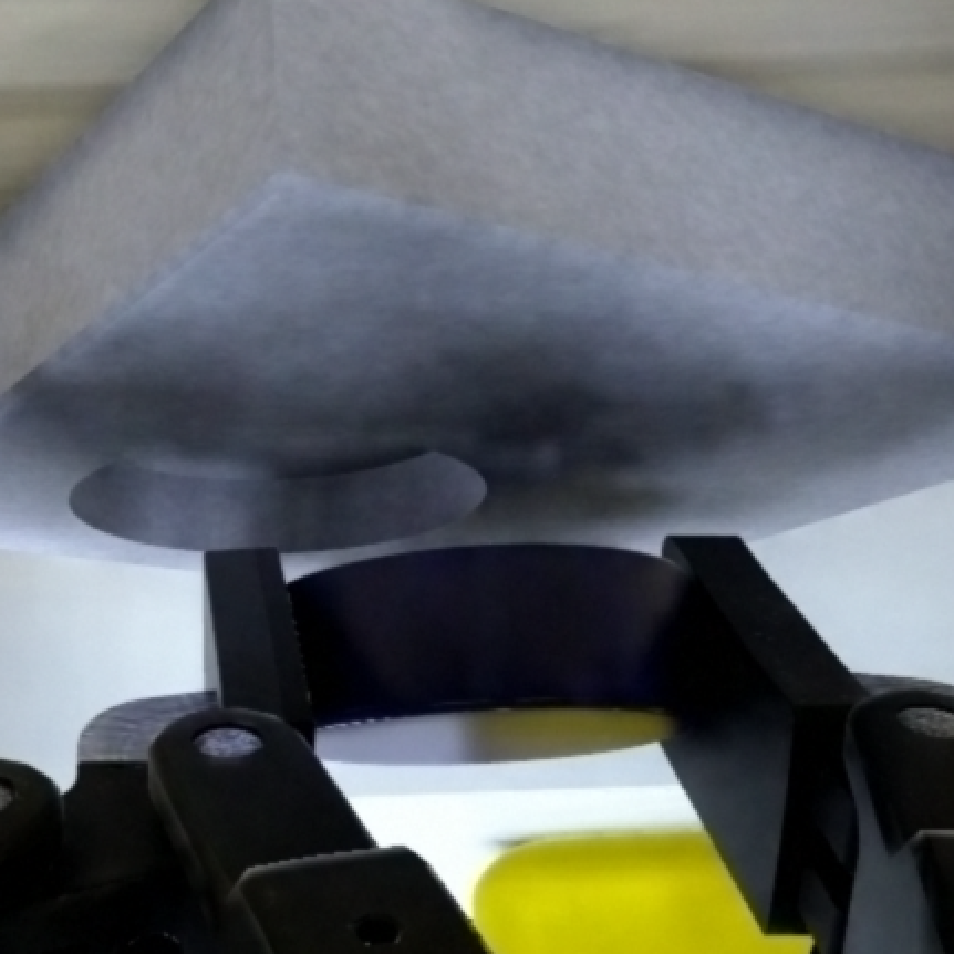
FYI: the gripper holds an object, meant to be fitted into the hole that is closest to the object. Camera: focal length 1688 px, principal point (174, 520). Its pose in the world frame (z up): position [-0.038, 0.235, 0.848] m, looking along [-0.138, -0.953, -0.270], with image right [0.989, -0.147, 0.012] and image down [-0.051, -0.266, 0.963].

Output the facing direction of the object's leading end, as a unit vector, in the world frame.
[-0.02, 0.01, -1.00]

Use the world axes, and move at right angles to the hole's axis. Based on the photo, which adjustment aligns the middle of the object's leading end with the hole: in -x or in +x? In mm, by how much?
-x, 19 mm

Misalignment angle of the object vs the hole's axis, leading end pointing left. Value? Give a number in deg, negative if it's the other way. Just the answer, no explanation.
1

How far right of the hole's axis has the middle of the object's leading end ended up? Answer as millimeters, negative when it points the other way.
19

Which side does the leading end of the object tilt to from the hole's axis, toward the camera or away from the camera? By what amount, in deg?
0°

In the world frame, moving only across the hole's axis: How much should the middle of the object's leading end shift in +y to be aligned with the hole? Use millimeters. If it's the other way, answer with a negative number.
2

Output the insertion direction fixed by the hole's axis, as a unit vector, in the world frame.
[0.00, 0.00, -1.00]
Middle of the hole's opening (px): (276, 501)
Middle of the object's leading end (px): (472, 594)
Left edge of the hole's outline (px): (72, 511)
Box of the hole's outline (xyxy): [70, 436, 485, 553]
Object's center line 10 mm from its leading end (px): (480, 696)
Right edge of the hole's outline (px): (486, 492)
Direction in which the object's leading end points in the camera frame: [-0.03, -0.96, 0.27]
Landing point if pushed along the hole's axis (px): (466, 498)
